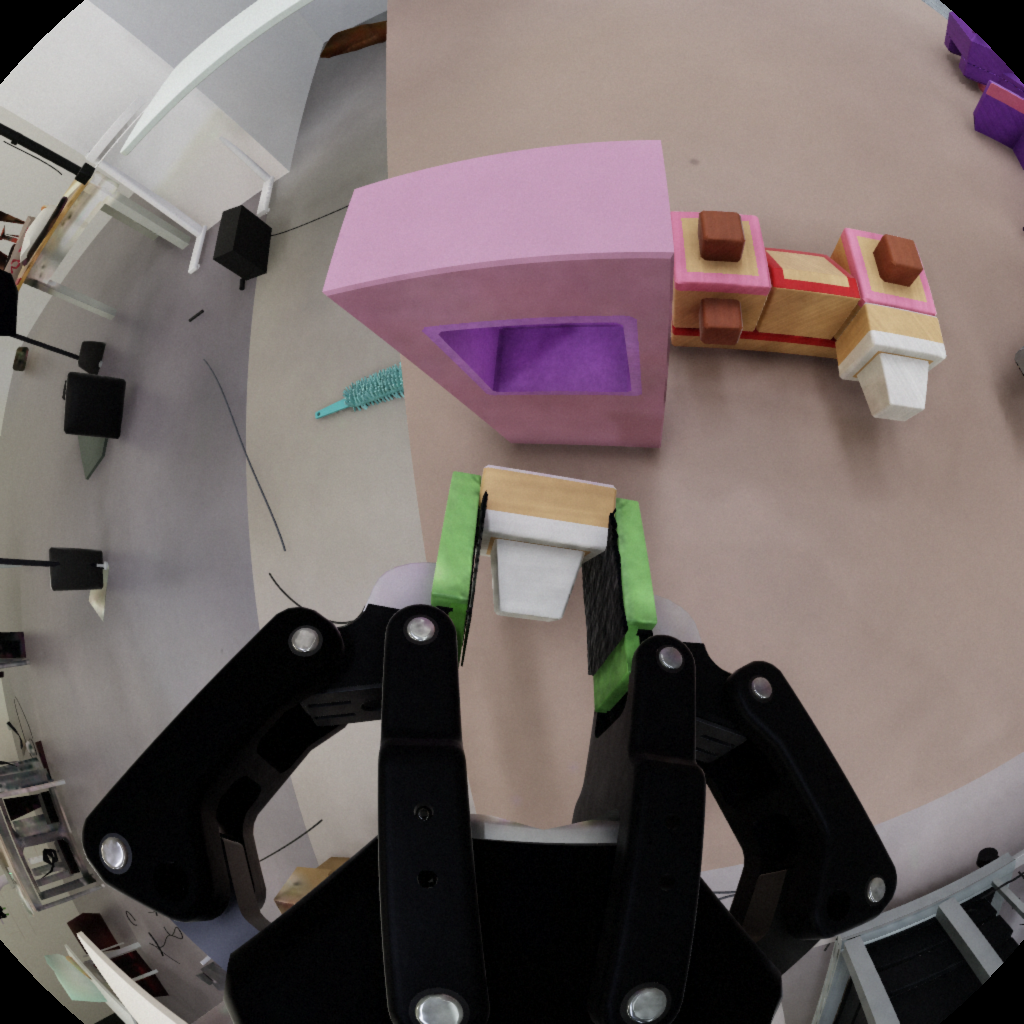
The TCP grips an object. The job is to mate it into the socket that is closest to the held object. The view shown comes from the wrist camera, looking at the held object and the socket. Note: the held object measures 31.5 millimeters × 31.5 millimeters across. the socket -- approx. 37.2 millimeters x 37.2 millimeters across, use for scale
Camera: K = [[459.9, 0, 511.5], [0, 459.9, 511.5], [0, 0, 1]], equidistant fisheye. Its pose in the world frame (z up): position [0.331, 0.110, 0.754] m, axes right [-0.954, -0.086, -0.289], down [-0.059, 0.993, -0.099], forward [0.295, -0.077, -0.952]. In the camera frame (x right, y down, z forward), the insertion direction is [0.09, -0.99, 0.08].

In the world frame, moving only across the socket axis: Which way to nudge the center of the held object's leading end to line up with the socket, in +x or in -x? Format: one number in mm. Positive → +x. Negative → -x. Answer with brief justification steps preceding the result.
Move right ≈ -1.4 mm, along [-0.97, 0.00, -0.24]
Move away from the camera ≈ -21.5 mm, along [0.24, 0.00, -0.97]
x: -1.4 × -0.97 + -21.5 × 0.24 = -3.8 mm
So: -3.8
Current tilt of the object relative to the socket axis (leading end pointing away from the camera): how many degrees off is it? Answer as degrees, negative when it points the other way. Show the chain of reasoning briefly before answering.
If it were straight, the object would be seen about 83° from end-on
It's seen about 72° from end-on
Its rear end leans 83 - 72 = 11° towards the camera, so its leading end points away from the camera
So: 11
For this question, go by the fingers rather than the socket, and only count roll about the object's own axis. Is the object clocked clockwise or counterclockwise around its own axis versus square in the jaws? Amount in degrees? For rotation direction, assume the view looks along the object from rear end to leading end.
1° counterclockwise
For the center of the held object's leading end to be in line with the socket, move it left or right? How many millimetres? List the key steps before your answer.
Leading end at (541, 493), socket at (545, 363)
Gap along the axis ≈ 27.2 mm
Pushed straight in, it lands at (549, 394)
Its miss has a component of 5.7 px right
Scale that way ≈ 4.03 px/mm
Offset = 5.7 / 4.03 = 1.4 mm
So: 1.4 mm left
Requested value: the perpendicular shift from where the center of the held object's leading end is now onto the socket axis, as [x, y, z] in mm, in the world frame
[-3.8, 0.0, 21.2]
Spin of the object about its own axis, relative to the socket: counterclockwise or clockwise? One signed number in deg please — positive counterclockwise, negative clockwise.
-21
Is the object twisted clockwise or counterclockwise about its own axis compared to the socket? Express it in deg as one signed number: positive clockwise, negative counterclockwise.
21
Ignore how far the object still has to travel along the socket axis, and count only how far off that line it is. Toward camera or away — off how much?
21.5 mm away from the camera.
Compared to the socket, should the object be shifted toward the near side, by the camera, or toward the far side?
Toward the near side, 21.5 mm.
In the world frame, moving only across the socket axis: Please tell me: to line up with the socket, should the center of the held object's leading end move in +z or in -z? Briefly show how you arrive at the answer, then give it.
Move right ≈ -1.4 mm, along [-0.97, 0.00, -0.24]
Move away from the camera ≈ -21.5 mm, along [0.24, 0.00, -0.97]
z: -1.4 × -0.24 + -21.5 × -0.97 = 21.2 mm
So: +z
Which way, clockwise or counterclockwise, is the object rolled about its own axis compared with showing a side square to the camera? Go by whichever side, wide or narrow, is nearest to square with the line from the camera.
clockwise
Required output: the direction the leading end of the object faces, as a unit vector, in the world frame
[0.01, -0.98, -0.20]
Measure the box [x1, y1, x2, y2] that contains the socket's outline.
[435, 322, 631, 392]
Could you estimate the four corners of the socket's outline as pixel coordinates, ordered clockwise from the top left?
(435, 332), (622, 322), (631, 392), (494, 392)
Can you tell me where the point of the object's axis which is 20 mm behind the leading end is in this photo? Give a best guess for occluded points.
(532, 569)
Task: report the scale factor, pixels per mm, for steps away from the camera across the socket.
1.7
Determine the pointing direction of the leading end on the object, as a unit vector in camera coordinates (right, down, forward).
[0.13, -0.95, 0.27]
